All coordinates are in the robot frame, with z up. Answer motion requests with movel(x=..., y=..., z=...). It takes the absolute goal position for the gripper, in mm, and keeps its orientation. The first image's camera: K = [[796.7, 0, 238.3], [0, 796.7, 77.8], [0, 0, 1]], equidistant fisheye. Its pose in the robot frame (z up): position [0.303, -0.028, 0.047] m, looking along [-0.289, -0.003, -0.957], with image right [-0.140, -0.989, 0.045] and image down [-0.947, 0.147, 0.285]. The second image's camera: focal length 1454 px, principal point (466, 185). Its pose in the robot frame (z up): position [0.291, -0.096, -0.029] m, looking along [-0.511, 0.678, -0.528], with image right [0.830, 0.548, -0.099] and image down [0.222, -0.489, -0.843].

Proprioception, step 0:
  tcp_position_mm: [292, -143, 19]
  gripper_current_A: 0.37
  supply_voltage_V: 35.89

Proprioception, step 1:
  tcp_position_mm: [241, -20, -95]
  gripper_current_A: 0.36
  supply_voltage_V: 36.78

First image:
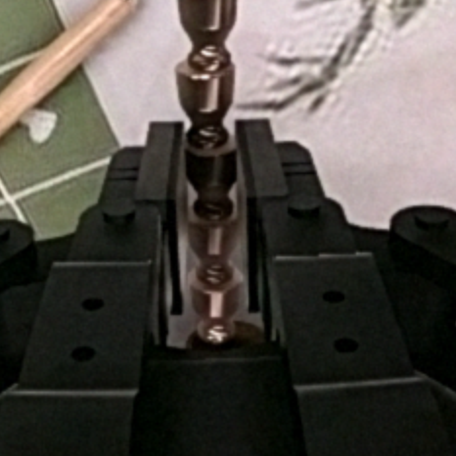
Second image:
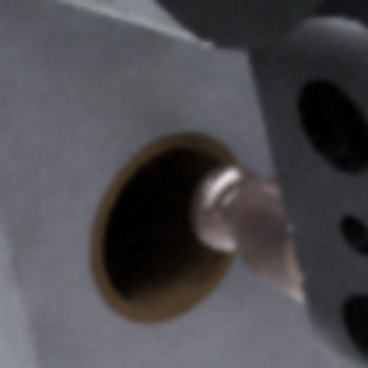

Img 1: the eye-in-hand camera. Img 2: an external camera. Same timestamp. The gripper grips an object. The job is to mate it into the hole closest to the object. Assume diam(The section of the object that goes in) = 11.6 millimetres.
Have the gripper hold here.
movel(x=241, y=-20, z=-95)
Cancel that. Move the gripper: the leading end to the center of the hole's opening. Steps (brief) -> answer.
Now at [241, -20, -95]
Move by [-6, -2, -3]
x: 241 - 6 = 235
y: -20 - 2 = -22
z: -95 - 3 = -98
Answer: movel(x=235, y=-22, z=-98)
